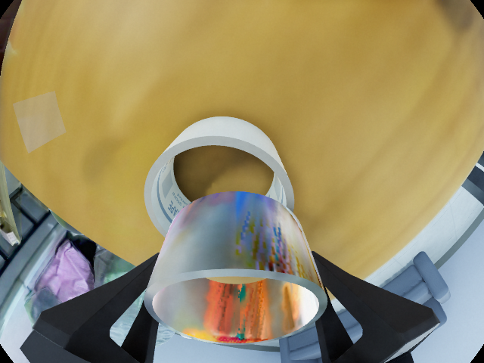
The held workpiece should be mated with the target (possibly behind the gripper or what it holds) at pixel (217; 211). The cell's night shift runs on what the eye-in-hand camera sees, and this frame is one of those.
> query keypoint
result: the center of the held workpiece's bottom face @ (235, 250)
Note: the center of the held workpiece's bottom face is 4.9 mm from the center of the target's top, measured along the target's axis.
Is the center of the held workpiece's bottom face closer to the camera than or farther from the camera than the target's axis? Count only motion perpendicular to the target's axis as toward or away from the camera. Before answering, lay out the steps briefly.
Leading end at (235, 250), target at (217, 211)
Gap along the axis ≈ 4.9 mm
Pushed straight on, it lands at (236, 244)
Its miss has a component of 31.4 px farther from the camera
Scale that way ≈ 1.23 px/mm
Offset = 31.4 / 1.23 = 25.5 mm
Answer: farther
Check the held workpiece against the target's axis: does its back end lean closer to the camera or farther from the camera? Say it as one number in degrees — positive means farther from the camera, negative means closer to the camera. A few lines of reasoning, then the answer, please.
If it were straight, the held workpiece would be seen about 49° from end-on
It's seen about 47° from end-on
Its back end leans 49 - 47 = 2° closer to the camera, so its leading end points farther from the camera
Answer: -2
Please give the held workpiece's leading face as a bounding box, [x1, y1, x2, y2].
[168, 191, 303, 286]
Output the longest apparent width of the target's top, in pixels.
151
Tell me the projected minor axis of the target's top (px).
122
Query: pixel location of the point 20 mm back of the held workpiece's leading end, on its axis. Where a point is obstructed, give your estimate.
(235, 276)
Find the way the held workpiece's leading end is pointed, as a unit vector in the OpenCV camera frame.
[-0.02, -0.46, 0.89]
